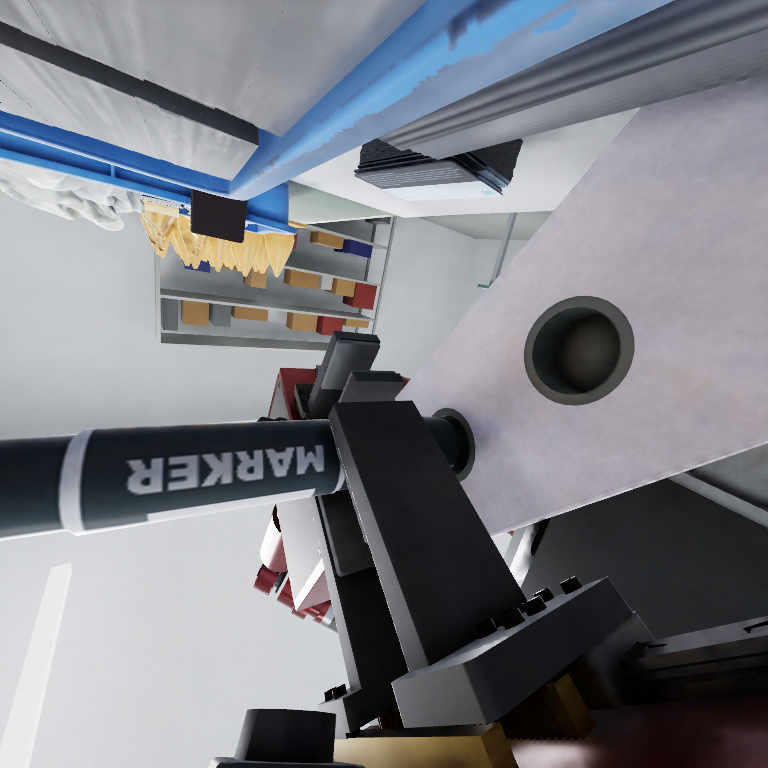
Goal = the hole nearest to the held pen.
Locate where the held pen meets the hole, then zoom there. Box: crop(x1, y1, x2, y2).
crop(220, 310, 550, 640)
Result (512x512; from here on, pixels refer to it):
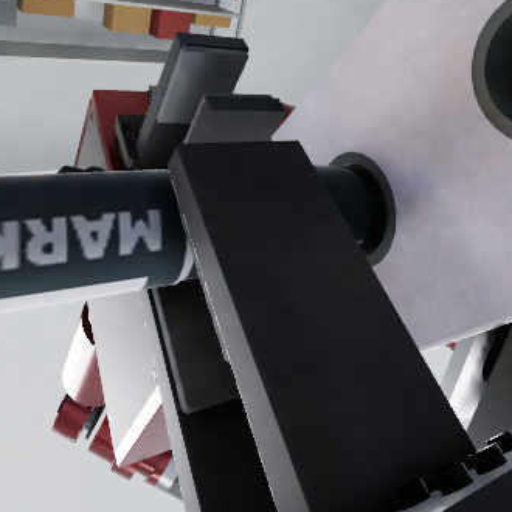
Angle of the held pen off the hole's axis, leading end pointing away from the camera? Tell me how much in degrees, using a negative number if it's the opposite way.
+0.8
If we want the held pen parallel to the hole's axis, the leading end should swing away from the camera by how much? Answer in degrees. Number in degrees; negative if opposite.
-0.8
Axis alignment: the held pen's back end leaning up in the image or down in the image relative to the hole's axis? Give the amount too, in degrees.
Down, 0.2°
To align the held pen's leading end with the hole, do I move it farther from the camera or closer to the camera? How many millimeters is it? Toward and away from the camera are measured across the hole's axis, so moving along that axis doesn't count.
Closer, 2.0 mm
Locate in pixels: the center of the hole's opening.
(353, 209)
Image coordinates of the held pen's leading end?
(341, 208)
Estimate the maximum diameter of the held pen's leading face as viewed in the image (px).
85 px
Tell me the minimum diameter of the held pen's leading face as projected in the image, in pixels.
54 px
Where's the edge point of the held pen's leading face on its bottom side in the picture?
(347, 251)
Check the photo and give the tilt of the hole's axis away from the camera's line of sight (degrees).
49.2°
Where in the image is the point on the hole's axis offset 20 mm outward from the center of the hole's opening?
(288, 215)
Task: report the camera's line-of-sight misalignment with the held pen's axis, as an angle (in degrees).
49.7°
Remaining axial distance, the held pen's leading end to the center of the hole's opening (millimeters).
2.2 mm
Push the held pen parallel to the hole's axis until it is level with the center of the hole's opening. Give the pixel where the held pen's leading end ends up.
(348, 207)
